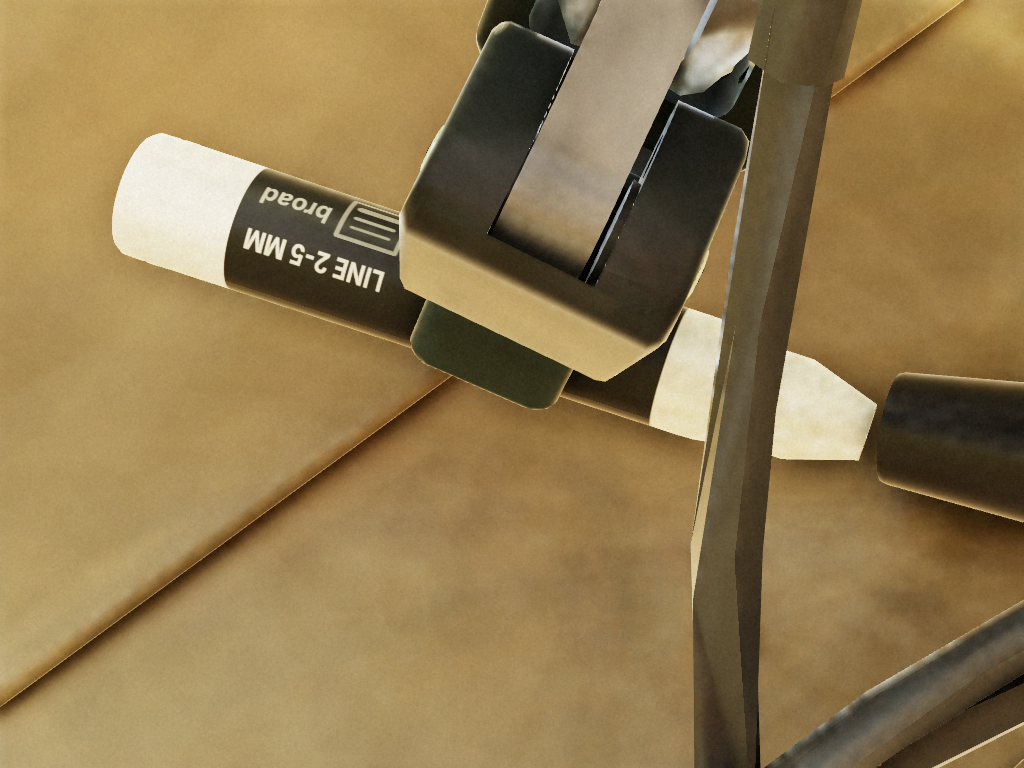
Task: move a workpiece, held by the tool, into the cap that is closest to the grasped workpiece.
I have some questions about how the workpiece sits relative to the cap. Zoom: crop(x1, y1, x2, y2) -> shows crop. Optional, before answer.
crop(560, 290, 1000, 730)
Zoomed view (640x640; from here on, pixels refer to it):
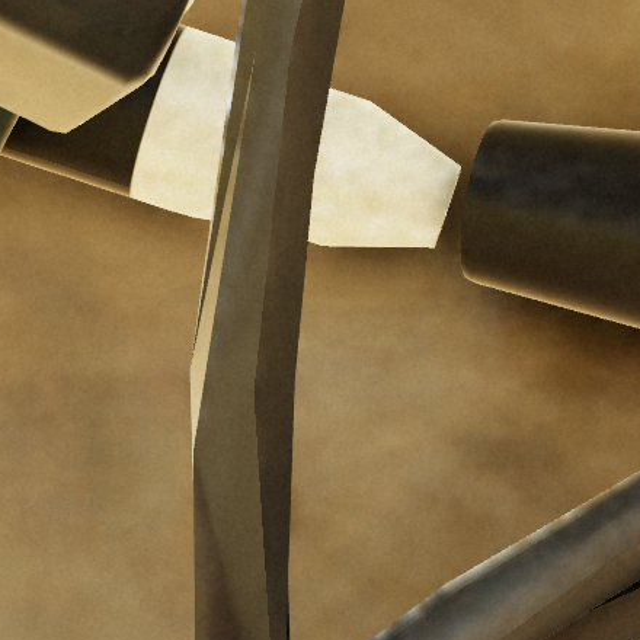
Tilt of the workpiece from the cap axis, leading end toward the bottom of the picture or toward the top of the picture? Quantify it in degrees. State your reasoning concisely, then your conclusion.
Leading end at (447, 207)
30 mm back along its center line: (146, 107)
If it were straight, that would be at (147, 152)
The difference has a component of 43.9 px toward the top of the picture
At about 10.36 px/mm, that's 43.9 / 10.36 = 4.2 mm
Its tail end leans asin(4.2 / 30) = 8° that way, so its leading end points toward the bottom of the picture
Final answer: down, 8°
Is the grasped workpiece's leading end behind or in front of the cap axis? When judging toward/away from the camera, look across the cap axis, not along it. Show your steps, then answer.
Leading end at (447, 207), cap at (484, 200)
Gap along the axis ≈ 3.6 mm
Pushed straight in, it lands at (485, 213)
Its miss has a component of 3.4 px away from the viewer
Scale that way ≈ 2.09 px/mm
Offset = 3.4 / 2.09 = 1.6 mm
Final answer: behind
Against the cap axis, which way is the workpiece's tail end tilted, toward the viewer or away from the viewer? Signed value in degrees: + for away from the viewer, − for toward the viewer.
-11
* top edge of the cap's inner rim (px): (498, 122)
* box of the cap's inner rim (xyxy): [463, 123, 504, 277]
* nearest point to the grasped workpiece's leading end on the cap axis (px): (446, 193)
